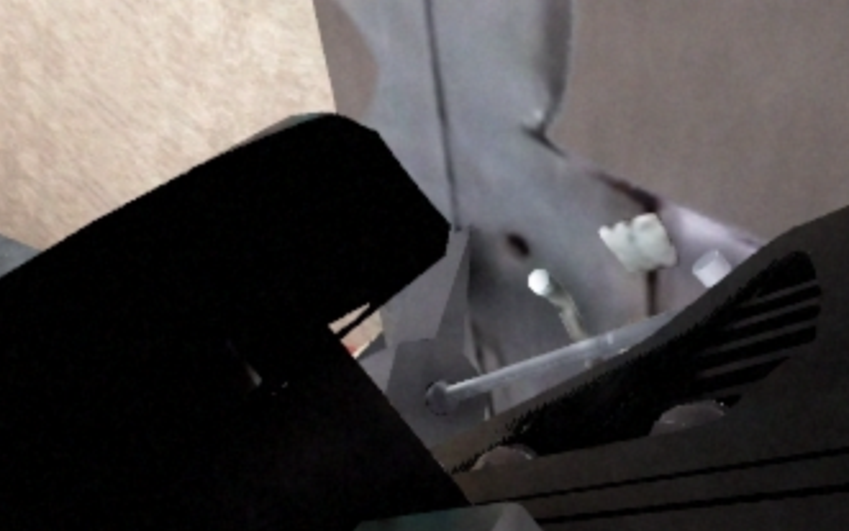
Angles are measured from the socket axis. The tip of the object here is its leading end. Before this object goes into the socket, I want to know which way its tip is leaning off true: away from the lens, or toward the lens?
Away from the lens
